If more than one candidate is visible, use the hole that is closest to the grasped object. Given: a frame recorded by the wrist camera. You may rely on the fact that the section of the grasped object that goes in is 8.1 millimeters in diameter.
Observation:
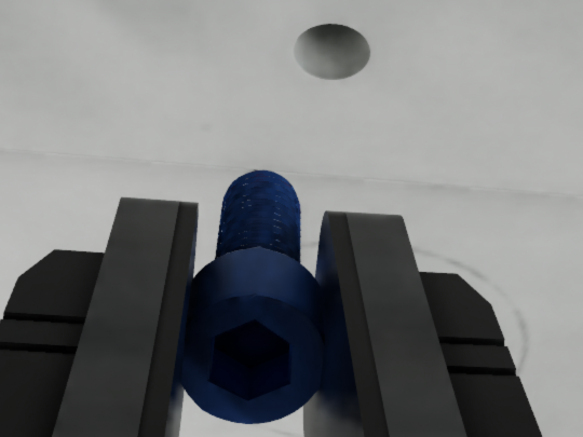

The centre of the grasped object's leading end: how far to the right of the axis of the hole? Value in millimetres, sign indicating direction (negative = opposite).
-6.8
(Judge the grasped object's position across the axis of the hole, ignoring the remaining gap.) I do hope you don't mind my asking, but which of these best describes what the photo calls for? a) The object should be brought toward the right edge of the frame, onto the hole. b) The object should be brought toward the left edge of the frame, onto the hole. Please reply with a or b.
a
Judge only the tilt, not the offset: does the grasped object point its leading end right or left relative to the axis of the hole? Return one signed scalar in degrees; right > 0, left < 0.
-1.2
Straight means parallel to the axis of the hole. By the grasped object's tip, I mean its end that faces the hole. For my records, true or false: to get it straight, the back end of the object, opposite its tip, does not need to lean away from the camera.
False
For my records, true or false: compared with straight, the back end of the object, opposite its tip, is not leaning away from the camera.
True
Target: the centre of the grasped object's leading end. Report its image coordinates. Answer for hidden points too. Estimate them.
(261, 205)
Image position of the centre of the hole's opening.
(331, 53)
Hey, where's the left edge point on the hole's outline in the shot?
(293, 50)
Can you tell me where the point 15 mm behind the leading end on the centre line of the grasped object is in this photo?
(256, 279)
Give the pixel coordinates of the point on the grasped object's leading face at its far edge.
(260, 240)
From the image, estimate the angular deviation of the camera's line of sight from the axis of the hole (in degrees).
43.5
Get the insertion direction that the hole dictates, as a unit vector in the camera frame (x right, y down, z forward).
[0.01, -0.67, 0.74]
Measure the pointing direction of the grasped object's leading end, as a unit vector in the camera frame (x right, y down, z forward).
[-0.04, -0.31, 0.95]
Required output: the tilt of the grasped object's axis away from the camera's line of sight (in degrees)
27.0
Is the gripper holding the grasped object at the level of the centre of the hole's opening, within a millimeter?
No
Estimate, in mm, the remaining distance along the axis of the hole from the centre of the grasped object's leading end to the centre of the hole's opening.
23.7 mm
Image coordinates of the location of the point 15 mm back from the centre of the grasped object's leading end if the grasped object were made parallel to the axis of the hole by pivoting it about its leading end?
(251, 328)
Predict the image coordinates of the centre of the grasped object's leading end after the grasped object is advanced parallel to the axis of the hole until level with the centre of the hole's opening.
(274, 50)
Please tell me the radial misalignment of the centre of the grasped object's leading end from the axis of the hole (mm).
6.8
